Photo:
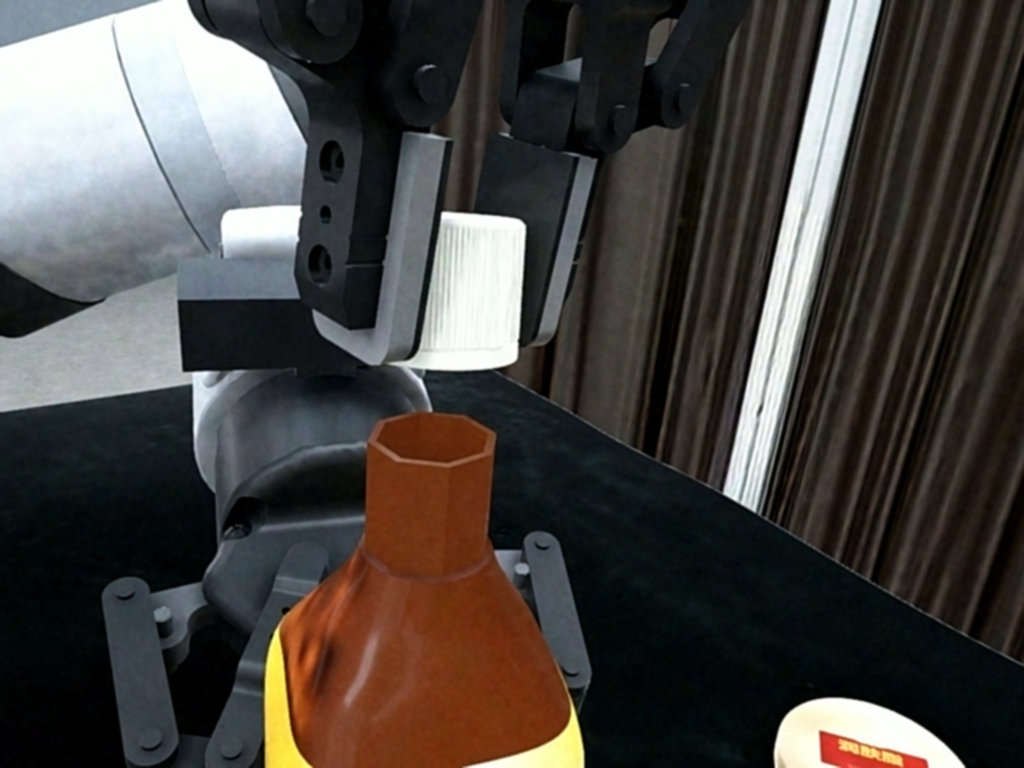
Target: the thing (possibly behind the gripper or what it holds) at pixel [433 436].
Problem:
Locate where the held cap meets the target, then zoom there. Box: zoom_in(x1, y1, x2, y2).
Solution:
zoom_in(230, 150, 600, 520)
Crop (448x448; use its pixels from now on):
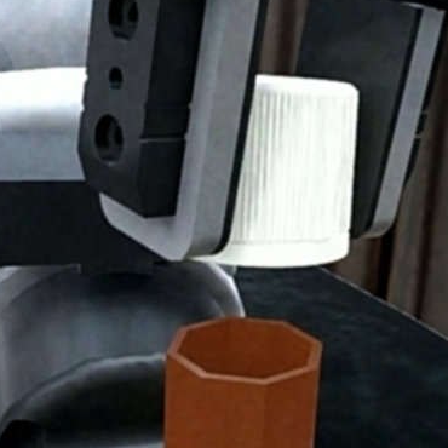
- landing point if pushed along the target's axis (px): (249, 317)
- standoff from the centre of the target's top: 11.9 mm
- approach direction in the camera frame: [-0.09, 0.93, 0.36]
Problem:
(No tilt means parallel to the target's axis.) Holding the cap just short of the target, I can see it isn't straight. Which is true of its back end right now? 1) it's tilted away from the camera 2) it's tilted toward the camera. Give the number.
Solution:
1
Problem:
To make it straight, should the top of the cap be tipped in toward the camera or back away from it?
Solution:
It should be tipped 8 degrees in toward the camera.
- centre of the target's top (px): (246, 347)
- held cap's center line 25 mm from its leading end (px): (261, 80)
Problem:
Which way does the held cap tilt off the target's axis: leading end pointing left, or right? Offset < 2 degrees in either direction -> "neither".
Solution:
neither
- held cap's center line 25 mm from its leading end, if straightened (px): (262, 83)
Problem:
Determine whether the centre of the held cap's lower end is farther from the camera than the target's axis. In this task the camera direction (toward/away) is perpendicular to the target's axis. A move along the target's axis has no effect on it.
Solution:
yes
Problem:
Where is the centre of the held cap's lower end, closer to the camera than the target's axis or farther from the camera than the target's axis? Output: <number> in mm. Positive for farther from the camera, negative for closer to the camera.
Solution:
11.1
